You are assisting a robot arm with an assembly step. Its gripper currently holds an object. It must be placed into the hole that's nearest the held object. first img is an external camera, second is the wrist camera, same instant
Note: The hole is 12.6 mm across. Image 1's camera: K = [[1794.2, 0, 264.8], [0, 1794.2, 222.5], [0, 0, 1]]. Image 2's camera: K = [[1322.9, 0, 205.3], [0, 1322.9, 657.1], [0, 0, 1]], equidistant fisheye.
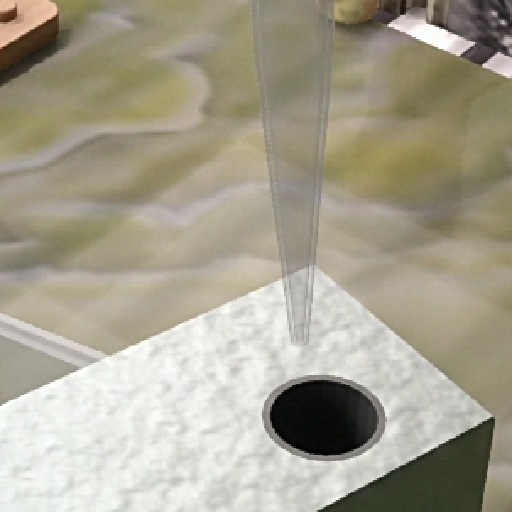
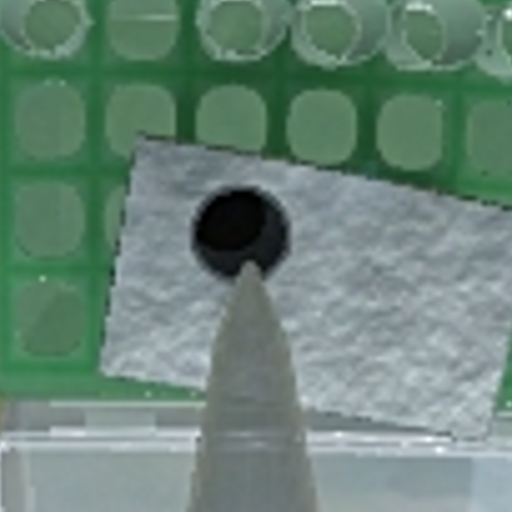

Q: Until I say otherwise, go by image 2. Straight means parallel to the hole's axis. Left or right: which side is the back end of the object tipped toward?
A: Left
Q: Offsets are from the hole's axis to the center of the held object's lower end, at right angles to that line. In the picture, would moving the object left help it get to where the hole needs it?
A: Yes
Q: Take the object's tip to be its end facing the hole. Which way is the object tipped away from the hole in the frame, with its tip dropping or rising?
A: rising
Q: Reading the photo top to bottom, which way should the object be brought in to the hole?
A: Toward the top
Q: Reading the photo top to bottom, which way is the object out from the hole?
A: Toward the bottom
